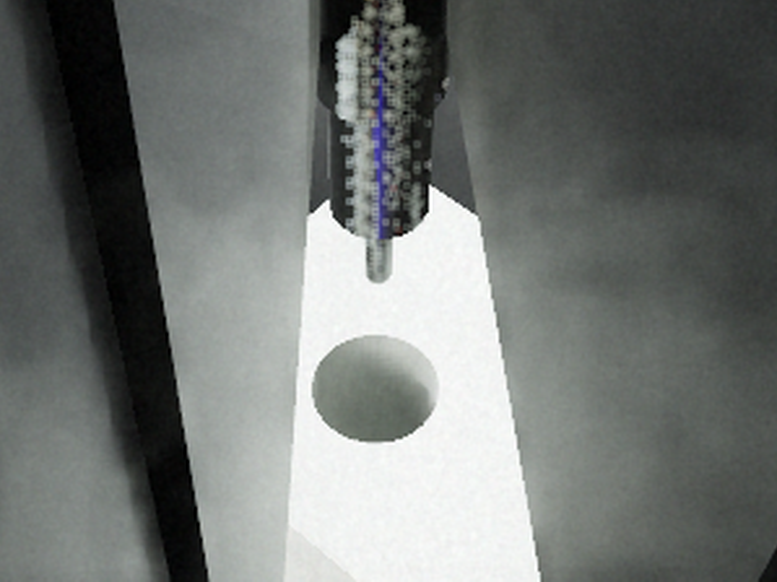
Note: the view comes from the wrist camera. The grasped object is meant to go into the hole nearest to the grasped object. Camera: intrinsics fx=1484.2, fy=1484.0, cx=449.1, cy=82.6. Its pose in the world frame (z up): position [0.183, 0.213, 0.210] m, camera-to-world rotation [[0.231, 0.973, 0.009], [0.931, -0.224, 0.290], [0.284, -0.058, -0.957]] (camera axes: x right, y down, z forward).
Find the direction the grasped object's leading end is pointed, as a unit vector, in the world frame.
[0.72, -0.02, -0.69]
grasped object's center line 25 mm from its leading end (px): [382, 51]
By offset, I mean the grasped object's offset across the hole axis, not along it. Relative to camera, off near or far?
Near
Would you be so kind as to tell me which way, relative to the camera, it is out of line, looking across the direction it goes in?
Toward the camera
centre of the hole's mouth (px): [375, 387]
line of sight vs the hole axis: 33°
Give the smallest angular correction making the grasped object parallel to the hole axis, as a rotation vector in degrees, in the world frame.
[1, 4, 1]
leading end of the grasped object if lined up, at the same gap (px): [380, 230]
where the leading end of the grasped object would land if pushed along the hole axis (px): [373, 435]
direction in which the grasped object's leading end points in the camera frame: [-0.05, 0.75, 0.66]
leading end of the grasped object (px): [378, 279]
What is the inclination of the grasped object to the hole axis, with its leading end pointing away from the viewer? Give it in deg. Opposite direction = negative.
-4
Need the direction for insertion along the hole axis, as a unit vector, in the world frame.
[0.68, 0.00, -0.73]
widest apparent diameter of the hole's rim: 128 px
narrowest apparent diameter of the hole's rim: 109 px
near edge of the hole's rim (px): [373, 443]
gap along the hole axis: 24.2 mm
